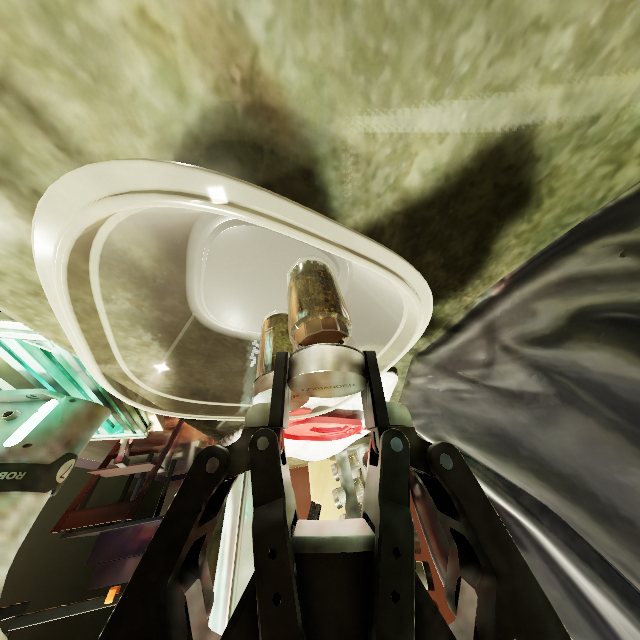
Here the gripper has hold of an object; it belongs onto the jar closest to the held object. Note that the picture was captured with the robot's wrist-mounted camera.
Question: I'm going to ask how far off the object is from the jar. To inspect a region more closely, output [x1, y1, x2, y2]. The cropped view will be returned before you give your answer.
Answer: [240, 290, 360, 410]
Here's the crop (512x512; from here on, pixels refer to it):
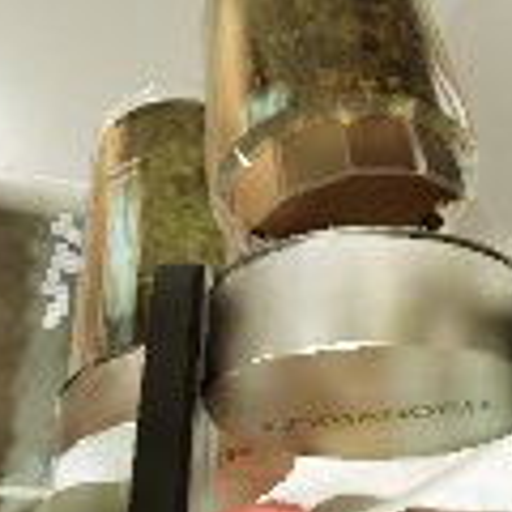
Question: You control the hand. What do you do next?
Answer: Tilt the object's tail end 7.9° to the right and 7.2° toward the viewer, pivoting on its leading end. Move the object 2.1 mm toward the viewer. Then guide it straight on.
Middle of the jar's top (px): [360, 259]
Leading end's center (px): [370, 307]
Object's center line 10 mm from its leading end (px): [373, 379]
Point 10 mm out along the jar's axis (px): [372, 320]
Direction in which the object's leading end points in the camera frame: [-0.02, -0.80, 0.61]
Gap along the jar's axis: 6.6 mm
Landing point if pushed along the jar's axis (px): [363, 267]
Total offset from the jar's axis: 2.1 mm
